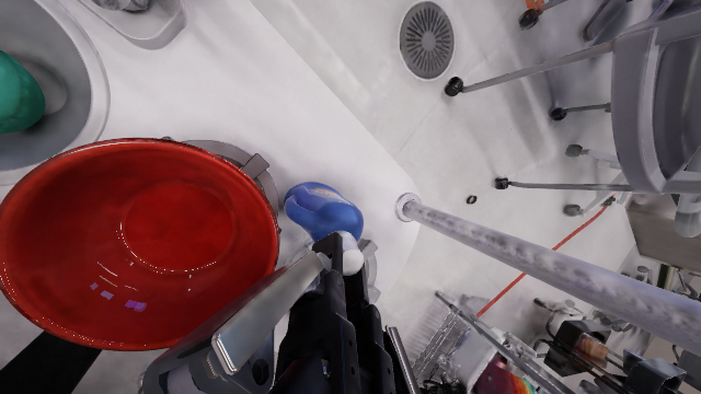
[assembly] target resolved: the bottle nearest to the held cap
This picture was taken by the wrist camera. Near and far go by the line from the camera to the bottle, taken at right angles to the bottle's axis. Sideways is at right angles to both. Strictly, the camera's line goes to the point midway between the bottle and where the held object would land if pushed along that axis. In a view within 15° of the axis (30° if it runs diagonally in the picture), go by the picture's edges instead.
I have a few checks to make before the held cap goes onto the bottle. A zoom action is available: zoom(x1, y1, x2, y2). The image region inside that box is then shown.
zoom(270, 170, 380, 280)
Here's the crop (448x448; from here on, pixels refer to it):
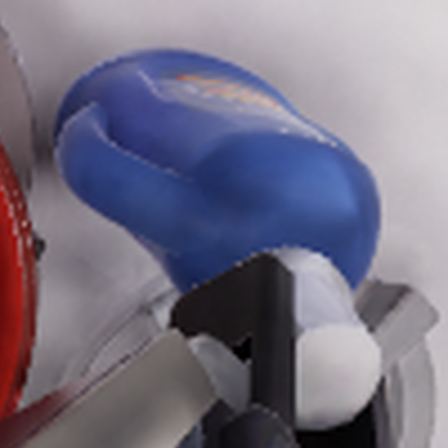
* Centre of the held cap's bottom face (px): (279, 312)
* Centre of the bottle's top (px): (301, 256)
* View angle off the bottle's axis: 31°
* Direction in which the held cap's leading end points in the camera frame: [-0.38, -0.25, 0.89]
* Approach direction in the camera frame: [-0.38, -0.22, 0.90]
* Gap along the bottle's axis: 0.014 m
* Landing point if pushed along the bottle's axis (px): (254, 281)
